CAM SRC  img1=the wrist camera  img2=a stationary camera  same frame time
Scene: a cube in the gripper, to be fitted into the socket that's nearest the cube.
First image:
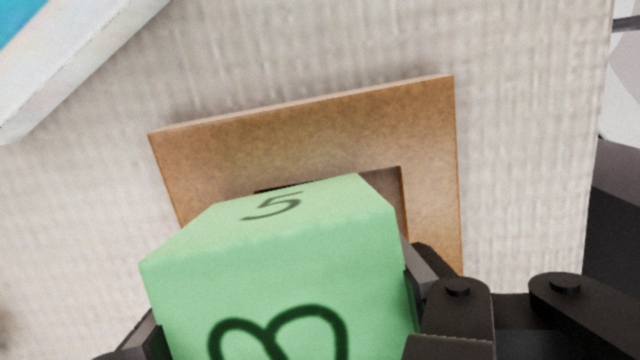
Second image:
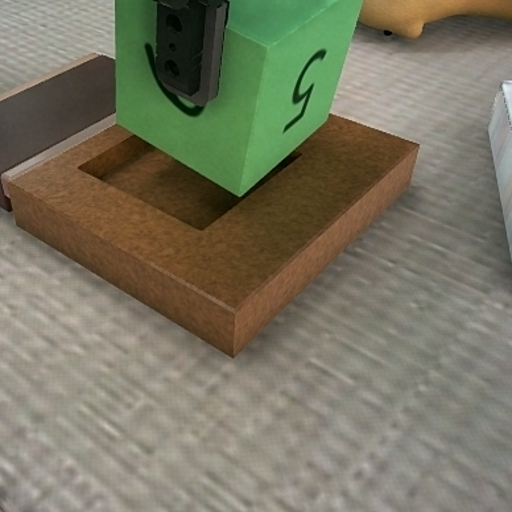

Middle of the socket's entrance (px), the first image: (338, 243)
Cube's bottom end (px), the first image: (301, 255)
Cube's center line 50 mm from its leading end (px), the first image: (297, 317)
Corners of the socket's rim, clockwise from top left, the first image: (252, 191), (400, 165), (414, 289), (285, 309)
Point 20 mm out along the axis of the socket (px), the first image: (340, 266)
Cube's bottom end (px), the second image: (223, 122)
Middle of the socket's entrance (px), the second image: (190, 160)
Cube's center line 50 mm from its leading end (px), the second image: (239, 14)
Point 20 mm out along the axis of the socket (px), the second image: (190, 119)
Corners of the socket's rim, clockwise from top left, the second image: (76, 167), (182, 106), (303, 154), (201, 231)
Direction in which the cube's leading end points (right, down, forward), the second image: [-0.07, 0.63, 0.77]
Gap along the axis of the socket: 12.2 mm
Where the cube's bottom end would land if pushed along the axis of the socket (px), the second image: (222, 147)
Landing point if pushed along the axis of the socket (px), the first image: (302, 242)
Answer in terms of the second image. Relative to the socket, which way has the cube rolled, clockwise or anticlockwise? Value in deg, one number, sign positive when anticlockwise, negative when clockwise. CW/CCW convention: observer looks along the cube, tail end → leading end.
+2
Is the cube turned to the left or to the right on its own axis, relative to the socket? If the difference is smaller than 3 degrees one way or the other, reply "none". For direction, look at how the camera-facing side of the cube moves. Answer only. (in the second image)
none
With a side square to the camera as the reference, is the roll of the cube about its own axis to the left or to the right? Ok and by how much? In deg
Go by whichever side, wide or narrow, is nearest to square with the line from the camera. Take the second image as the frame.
Left, 32 degrees
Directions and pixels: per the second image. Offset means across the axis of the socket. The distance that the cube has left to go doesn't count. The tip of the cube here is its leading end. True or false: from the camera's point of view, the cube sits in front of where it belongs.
False
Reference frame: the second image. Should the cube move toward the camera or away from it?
toward
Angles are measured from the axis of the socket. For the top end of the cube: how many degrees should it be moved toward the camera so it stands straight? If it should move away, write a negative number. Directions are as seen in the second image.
-9°
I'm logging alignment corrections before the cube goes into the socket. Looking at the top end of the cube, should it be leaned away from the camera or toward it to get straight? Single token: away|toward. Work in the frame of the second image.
away
